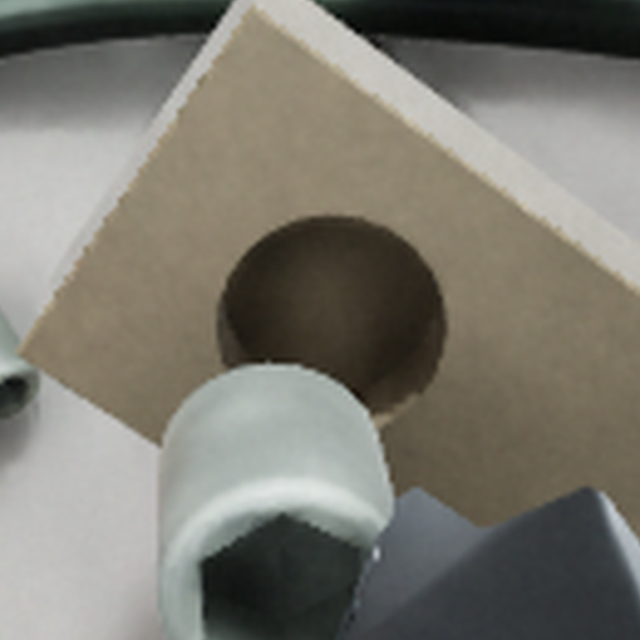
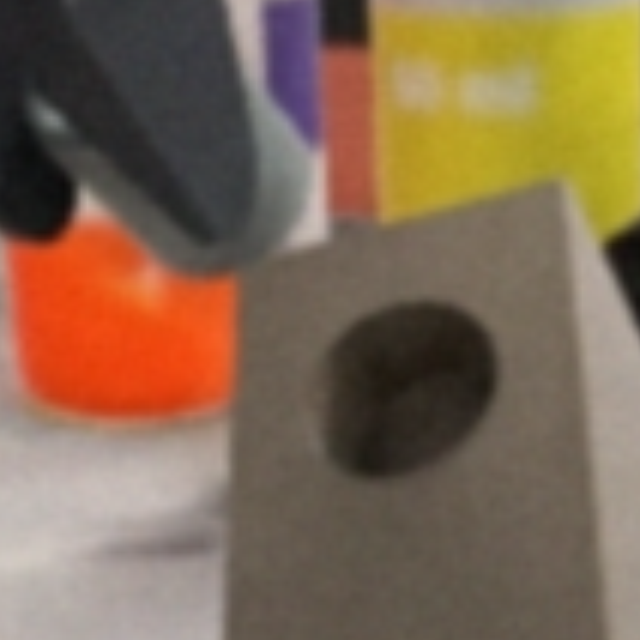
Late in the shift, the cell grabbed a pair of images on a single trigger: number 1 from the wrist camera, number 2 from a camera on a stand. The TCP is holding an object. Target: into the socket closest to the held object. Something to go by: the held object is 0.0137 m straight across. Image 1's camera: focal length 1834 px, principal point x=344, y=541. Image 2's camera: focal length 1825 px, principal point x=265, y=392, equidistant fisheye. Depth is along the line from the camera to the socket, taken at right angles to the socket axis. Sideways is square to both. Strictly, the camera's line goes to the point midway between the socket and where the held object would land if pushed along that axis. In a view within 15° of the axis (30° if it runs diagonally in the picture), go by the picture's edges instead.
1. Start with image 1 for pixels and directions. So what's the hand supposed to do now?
Swing the object's tail end 4° left and 5° toward the camera, pivoting on its leading end. Shift the object 4 mm right and 2 mm toward the camera. Then push it straight in.
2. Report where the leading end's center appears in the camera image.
x=270, y=463
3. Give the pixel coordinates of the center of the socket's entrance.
x=331, y=328
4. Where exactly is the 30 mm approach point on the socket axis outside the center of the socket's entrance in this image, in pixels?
x=340, y=475
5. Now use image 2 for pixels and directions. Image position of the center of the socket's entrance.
x=398, y=386
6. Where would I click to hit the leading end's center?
x=231, y=202
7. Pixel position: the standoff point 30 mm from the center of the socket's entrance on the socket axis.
x=237, y=148
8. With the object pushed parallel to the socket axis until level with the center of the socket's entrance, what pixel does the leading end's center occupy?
x=352, y=375
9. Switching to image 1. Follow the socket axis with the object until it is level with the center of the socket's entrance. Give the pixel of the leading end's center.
x=274, y=354
